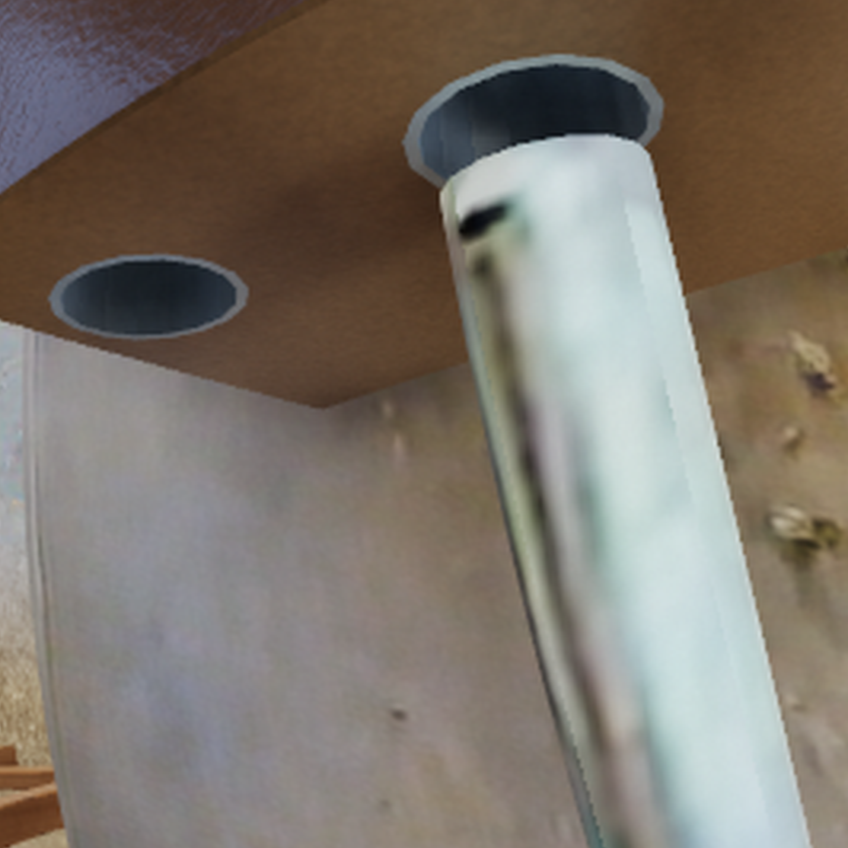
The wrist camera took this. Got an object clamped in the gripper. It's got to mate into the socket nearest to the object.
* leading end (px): (545, 180)
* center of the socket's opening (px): (534, 133)
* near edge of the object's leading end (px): (538, 140)
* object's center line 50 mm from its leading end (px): (679, 771)
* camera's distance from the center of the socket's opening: 8.0 cm

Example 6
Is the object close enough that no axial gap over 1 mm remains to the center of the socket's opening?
no
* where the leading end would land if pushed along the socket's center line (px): (536, 131)
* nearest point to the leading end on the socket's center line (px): (542, 182)

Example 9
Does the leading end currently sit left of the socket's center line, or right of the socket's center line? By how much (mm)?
right, 0.2 mm

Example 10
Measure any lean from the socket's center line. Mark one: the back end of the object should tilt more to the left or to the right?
left

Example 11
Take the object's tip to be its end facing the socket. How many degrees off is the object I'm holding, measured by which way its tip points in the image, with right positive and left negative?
-2°

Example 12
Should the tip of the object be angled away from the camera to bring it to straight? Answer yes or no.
yes

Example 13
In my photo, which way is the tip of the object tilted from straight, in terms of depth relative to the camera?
Toward the camera

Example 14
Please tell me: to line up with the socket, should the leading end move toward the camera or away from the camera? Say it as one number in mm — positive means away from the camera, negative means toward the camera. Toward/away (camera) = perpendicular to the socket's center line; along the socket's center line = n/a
0.3
